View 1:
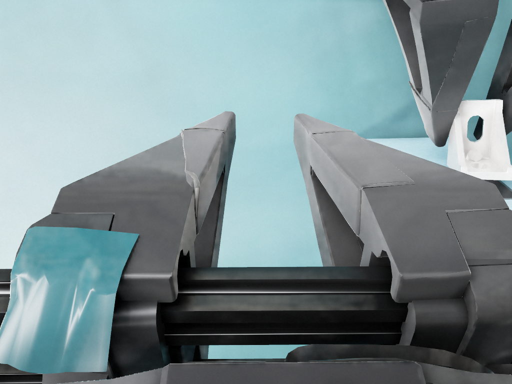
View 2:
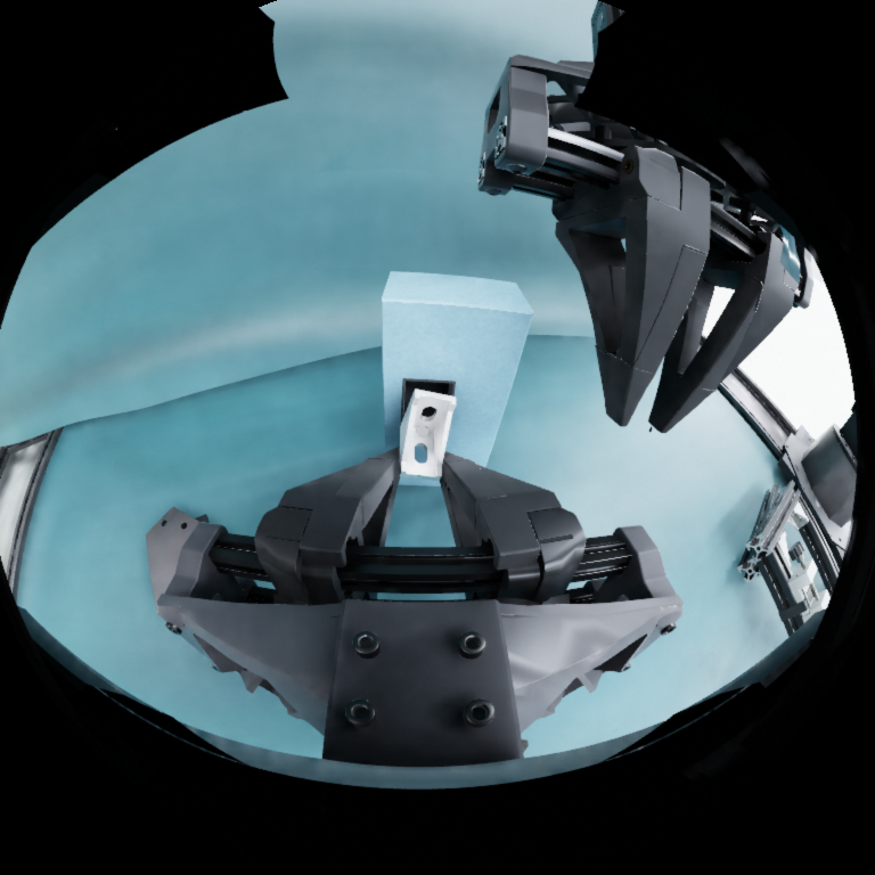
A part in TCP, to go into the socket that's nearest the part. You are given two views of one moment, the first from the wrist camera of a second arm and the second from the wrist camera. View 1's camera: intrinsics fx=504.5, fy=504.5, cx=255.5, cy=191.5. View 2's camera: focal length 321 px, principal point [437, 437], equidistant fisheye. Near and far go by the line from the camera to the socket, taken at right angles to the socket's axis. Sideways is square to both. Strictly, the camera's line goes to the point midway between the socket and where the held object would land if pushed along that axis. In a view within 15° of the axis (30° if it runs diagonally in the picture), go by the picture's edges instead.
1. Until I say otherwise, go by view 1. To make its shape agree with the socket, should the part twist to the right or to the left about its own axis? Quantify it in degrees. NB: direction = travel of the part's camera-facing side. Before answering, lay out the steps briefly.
Across its leading end, its midline runs from [452, 171] to [505, 172]
Matched to the socket, that would run from [453, 173] to [503, 171]
So it's rolled about 11° to the left
=> 11 degrees right
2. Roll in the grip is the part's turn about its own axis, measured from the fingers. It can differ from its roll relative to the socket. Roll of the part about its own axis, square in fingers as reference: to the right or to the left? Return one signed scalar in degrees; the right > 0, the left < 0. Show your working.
Across its leading end, its midline runs from [452, 171] to [505, 172]
Square in the fingers, that would run from [454, 173] to [502, 171]
So it's rolled about 14° to the left
=> -14
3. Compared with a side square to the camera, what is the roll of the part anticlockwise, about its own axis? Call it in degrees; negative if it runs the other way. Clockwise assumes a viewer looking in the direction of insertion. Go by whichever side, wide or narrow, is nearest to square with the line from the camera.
+13
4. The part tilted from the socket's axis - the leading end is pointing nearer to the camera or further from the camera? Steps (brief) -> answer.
If it were straight, the part would be seen about 72° from end-on
It's seen about 78° from end-on
Its rear end leans 78 - 72 = 6° further from the camera, so its leading end points nearer to the camera
=> Nearer
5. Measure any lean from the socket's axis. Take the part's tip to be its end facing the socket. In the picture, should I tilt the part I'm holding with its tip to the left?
Yes
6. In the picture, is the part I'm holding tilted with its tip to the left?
No
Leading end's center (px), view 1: [478, 172]
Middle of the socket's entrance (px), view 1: [473, 183]
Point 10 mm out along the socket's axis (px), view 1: [477, 160]
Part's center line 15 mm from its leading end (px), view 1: [481, 134]
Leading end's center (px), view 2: [427, 411]
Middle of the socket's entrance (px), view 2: [426, 407]
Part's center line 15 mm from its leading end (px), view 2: [427, 438]
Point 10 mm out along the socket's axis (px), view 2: [426, 422]
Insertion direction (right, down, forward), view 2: [-0.02, -0.75, 0.67]
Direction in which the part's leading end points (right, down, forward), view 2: [-0.02, -0.83, 0.56]
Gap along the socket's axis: 5.9 mm
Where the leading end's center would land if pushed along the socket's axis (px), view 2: [427, 403]
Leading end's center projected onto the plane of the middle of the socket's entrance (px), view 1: [476, 186]
